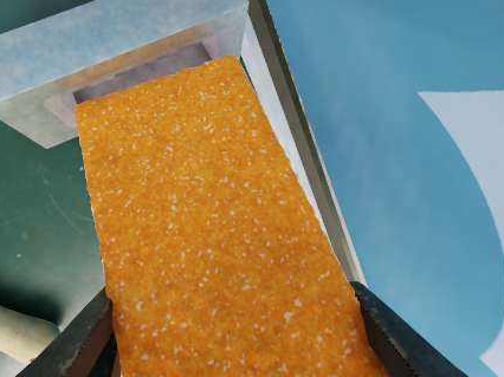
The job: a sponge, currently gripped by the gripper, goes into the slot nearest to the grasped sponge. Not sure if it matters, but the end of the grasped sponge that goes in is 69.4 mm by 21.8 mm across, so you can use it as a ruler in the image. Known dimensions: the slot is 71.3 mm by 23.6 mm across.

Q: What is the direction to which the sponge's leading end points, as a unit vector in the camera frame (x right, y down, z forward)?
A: [-0.32, -0.87, 0.38]
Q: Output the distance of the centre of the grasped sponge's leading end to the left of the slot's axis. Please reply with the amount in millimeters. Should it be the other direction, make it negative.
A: -3.2
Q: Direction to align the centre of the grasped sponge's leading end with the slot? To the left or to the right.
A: Left
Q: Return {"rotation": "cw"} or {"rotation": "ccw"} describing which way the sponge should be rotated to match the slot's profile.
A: {"rotation": "cw"}
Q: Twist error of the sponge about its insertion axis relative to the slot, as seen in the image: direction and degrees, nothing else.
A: counterclockwise 2°
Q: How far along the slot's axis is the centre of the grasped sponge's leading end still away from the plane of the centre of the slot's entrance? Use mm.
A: 9.2 mm
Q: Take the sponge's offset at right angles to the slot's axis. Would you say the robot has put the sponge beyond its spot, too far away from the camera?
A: No
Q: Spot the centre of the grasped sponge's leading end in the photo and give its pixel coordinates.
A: [160, 90]
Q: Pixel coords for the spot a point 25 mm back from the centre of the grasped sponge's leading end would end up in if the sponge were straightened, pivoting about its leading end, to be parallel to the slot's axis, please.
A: [184, 139]
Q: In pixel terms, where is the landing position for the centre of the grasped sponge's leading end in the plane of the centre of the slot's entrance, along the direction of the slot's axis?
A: [152, 74]
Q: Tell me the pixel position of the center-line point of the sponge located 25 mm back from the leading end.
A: [177, 140]
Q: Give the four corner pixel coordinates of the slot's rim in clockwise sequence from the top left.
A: [57, 97], [219, 33], [217, 66], [81, 122]
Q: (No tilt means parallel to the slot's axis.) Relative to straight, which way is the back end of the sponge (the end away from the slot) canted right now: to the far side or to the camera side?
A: Camera side
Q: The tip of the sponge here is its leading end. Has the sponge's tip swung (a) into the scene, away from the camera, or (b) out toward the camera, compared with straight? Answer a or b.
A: a
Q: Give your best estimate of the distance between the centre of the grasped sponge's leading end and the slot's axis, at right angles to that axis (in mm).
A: 3.9
